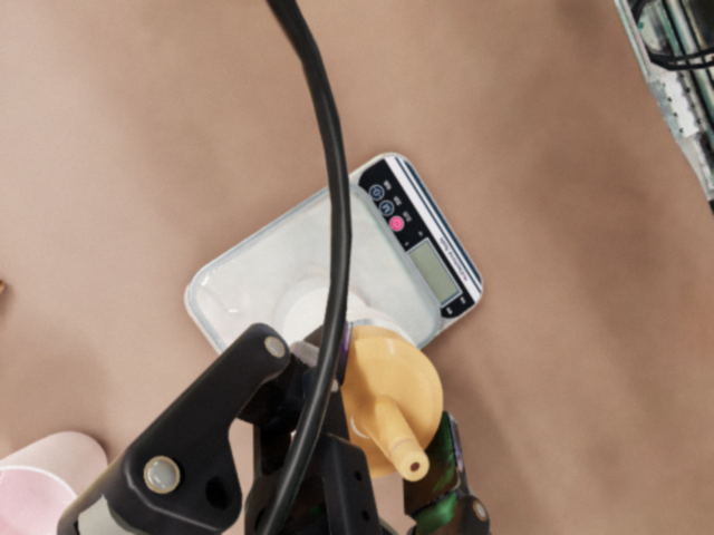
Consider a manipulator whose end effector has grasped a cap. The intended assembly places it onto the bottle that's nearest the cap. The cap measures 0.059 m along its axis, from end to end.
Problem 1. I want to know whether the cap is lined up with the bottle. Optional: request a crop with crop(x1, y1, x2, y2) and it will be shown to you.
crop(220, 260, 450, 490)
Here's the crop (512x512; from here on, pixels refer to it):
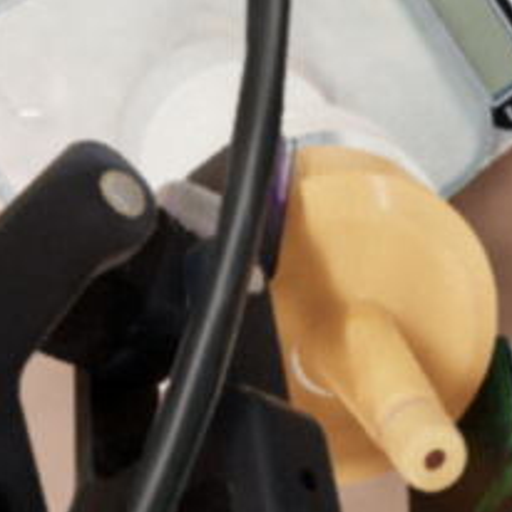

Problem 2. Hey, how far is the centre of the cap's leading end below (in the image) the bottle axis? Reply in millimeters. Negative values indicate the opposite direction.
3.8

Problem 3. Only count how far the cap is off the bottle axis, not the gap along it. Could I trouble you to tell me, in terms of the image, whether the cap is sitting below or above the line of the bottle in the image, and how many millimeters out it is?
Below, 3.8 mm

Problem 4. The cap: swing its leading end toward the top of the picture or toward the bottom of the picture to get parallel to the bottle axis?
Down

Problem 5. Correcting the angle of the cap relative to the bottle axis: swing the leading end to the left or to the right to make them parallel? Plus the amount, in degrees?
1° right

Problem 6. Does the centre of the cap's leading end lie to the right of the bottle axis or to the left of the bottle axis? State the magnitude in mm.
4.5 mm left

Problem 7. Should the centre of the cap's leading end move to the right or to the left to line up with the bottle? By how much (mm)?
4.5 mm right

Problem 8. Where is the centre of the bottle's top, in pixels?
(315, 240)

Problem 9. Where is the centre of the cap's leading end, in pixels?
(318, 292)

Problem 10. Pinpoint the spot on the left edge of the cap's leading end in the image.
(167, 303)

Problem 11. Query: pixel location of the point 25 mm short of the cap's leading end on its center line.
(358, 349)

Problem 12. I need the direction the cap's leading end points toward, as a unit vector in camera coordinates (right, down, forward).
[-0.23, -0.11, 0.97]

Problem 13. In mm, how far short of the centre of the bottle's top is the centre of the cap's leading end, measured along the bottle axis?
22.4 mm

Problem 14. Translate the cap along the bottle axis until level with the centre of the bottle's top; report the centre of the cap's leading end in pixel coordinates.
(293, 260)

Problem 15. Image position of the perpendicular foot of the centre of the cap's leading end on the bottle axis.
(343, 269)
